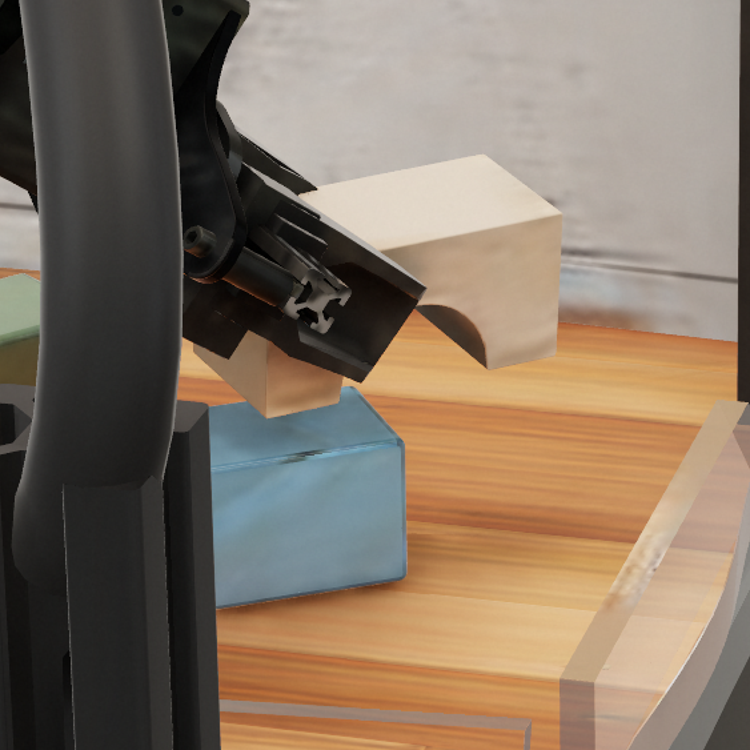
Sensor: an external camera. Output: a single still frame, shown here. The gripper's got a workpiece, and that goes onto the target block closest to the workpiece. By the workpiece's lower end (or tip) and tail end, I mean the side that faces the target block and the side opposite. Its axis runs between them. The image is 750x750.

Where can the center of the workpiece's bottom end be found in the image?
(375, 355)
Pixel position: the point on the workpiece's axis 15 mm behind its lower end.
(377, 282)
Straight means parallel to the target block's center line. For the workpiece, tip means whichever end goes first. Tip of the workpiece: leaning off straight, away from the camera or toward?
Away
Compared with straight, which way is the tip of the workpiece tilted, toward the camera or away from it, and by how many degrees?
Away from the camera, 4°
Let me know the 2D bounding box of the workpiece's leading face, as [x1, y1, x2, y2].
[192, 294, 557, 420]
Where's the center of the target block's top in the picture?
(224, 433)
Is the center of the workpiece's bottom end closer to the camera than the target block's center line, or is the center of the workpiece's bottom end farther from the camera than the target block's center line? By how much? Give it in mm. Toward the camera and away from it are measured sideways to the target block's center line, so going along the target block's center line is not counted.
9.1 mm farther
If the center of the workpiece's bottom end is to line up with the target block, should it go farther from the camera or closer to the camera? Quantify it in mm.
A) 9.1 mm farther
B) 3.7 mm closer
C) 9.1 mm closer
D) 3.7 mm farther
C
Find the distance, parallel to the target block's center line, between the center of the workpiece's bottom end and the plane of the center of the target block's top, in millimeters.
11.0 mm
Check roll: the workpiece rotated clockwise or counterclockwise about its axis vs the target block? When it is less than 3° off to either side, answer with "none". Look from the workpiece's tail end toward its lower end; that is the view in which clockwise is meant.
counterclockwise
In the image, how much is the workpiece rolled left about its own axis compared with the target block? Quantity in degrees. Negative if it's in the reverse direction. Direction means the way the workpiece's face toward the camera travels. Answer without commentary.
-10
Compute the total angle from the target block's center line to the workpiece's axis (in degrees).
5
